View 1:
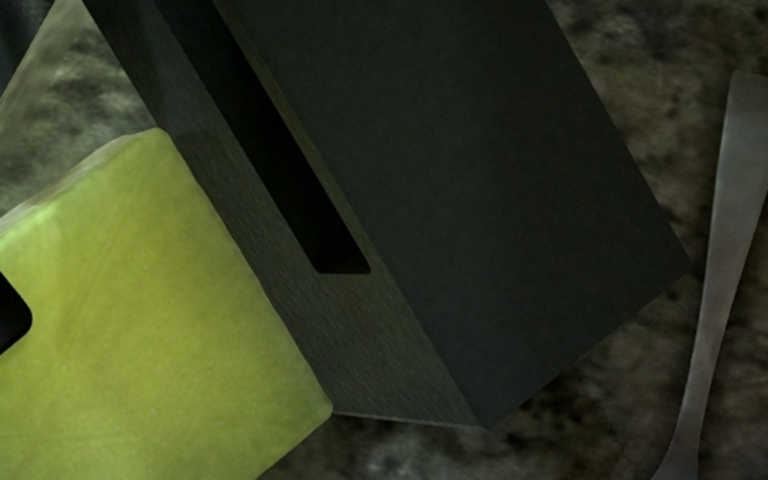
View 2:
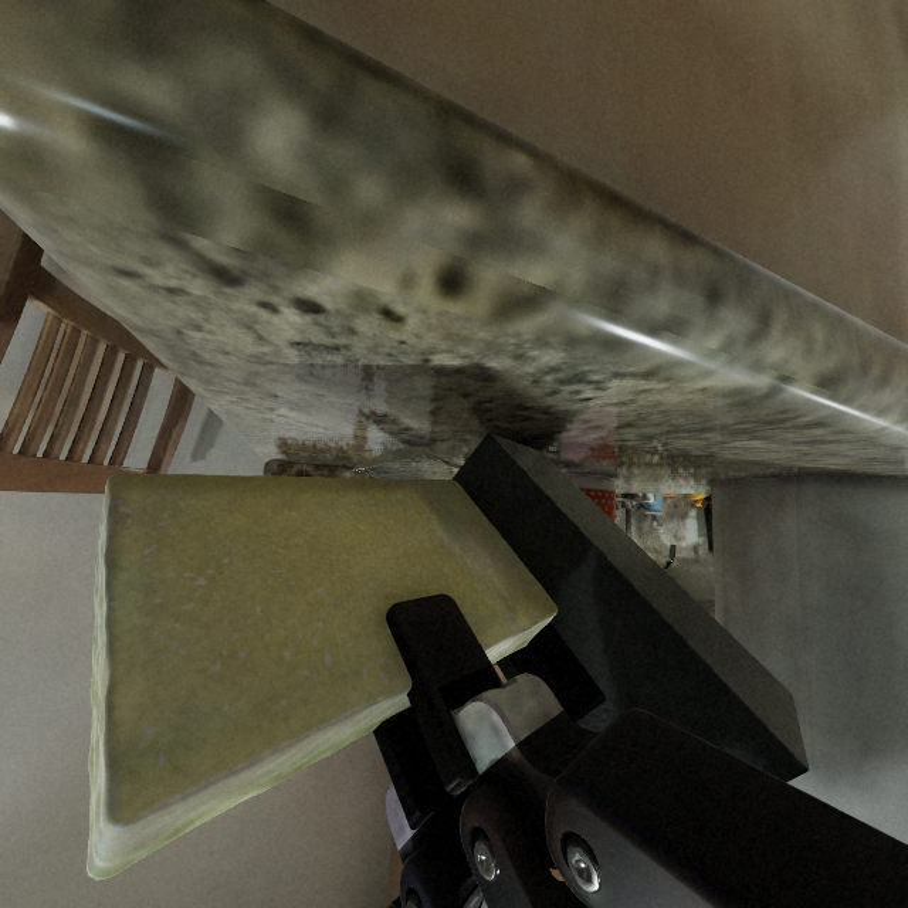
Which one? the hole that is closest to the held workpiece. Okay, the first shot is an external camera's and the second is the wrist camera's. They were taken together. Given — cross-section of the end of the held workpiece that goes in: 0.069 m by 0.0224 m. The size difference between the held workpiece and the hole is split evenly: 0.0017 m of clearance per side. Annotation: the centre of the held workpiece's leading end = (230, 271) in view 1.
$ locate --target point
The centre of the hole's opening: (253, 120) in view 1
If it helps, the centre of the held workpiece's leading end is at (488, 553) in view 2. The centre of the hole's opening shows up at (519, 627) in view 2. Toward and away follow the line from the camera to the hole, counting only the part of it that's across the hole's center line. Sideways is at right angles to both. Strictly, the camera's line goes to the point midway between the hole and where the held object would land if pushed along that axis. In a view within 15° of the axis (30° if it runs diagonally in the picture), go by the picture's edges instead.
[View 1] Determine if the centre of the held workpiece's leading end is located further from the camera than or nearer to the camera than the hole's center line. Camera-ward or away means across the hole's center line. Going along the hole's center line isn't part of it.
further
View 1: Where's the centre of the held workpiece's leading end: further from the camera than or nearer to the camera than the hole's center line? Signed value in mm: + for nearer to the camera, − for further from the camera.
-21.7
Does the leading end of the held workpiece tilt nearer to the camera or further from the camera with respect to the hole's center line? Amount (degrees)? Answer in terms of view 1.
further, 6.1 degrees
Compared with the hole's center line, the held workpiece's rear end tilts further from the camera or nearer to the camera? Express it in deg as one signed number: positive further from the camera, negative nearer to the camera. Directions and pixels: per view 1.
-6.1
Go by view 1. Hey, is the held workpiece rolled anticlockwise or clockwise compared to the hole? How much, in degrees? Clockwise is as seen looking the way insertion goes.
anticlockwise, 1.0 degrees
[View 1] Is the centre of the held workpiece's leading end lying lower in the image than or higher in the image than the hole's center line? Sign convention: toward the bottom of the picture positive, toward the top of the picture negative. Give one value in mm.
21.5
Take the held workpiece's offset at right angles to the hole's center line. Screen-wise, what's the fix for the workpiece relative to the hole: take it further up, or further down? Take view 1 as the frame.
Take it further up on the screen.
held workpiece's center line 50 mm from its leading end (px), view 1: (43, 413)
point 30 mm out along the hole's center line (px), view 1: (134, 204)
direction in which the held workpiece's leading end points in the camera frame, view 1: [0.69, -0.54, 0.48]
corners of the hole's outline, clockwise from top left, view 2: (488, 539), (607, 699), (558, 736), (456, 575)
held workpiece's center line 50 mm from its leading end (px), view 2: (389, 574)
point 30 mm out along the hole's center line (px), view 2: (477, 644)
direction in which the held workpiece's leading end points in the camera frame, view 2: [0.69, 0.07, 0.72]
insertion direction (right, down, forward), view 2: [0.63, 0.16, 0.76]
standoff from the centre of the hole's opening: 14.5 mm
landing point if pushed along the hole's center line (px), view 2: (506, 552)
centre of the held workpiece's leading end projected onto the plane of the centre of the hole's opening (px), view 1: (284, 231)
